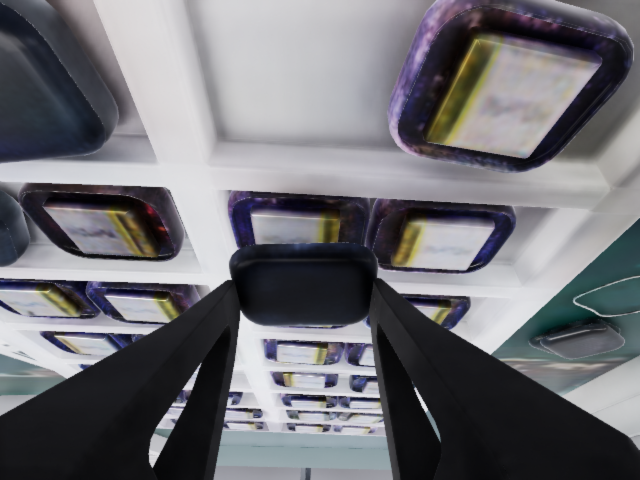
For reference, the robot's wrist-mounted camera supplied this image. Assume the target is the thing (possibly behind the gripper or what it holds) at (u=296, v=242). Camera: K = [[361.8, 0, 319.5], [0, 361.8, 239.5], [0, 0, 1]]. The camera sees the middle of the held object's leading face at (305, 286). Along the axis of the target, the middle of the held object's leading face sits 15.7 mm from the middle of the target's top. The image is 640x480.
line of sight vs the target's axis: 53°
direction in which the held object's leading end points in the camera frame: [0.00, -0.66, 0.75]
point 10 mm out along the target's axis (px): (293, 266)
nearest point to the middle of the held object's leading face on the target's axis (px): (292, 281)
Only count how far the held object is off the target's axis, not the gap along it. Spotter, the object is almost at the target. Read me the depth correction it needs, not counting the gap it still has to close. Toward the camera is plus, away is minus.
+2.9 mm
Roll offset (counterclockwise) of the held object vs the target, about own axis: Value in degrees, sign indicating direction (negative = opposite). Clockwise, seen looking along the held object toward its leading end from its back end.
+4
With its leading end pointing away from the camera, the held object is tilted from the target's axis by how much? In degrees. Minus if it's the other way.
+11
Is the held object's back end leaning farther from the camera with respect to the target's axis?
no
